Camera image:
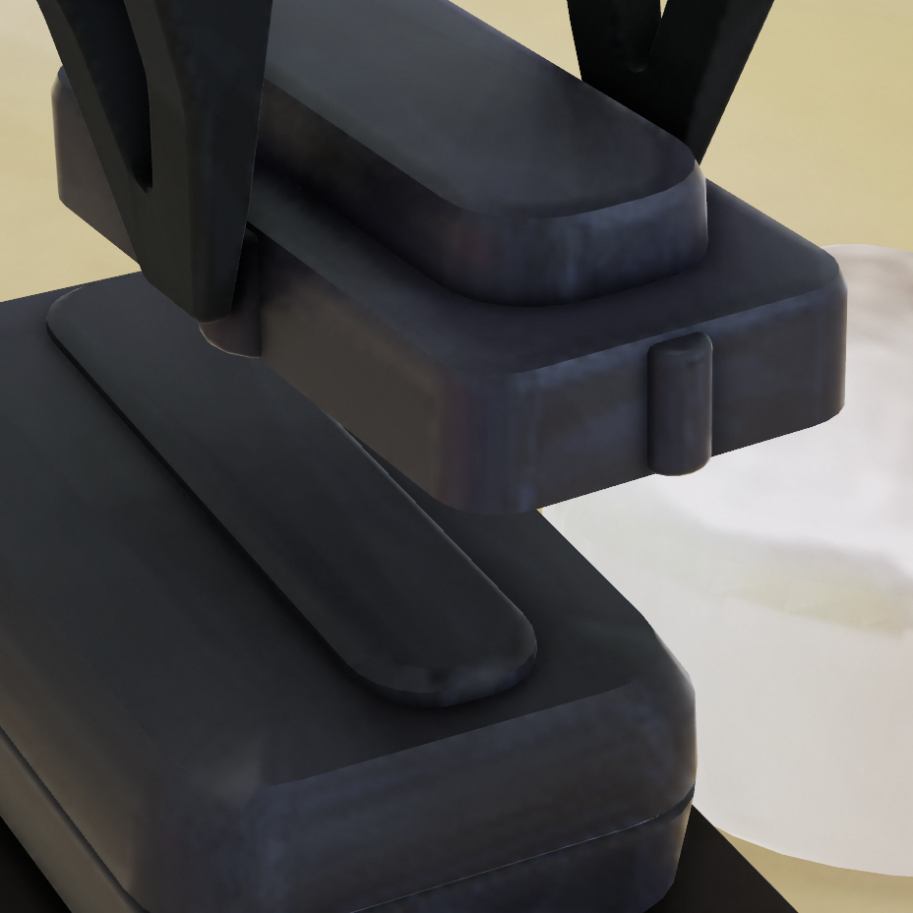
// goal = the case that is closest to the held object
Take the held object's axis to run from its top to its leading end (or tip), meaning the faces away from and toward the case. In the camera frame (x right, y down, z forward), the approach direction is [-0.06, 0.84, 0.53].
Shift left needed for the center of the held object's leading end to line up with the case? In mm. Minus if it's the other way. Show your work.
Leading end at [429, 288], case at [278, 457]
Gap along the axis ≈ 34.0 mm
Pushed straight on, it lands at [413, 540]
Its miss has a component of 138.6 px right
Scale that way ≈ 8.48 px/mm
Offset = 138.6 / 8.48 = 16.3 mm
So: 16.3

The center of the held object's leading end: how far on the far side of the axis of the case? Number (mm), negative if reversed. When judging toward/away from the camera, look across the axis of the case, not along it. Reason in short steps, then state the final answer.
Leading end at [429, 288], case at [278, 457]
Gap along the axis ≈ 34.0 mm
Pushed straight on, it lands at [413, 540]
Its miss has a component of 75.7 px closer to the camera
Scale that way ≈ 4.63 px/mm
Offset = 75.7 / 4.63 = 16.3 mm
So: -16.3

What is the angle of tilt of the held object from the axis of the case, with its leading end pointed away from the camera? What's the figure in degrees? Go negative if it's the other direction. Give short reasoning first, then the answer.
If it were straight, the held object would be seen about 60° from end-on
It's seen about 65° from end-on
Its top leans 65 - 60 = 5° farther from the camera, so its leading end points closer to the camera
So: -5

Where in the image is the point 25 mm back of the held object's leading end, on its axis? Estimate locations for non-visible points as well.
[423, 81]

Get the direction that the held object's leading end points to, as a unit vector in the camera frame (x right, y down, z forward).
[0.02, 0.89, 0.46]

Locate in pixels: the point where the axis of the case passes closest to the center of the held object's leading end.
[288, 209]

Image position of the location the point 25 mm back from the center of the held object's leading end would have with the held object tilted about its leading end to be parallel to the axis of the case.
[441, 89]

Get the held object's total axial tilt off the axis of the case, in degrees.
7 degrees
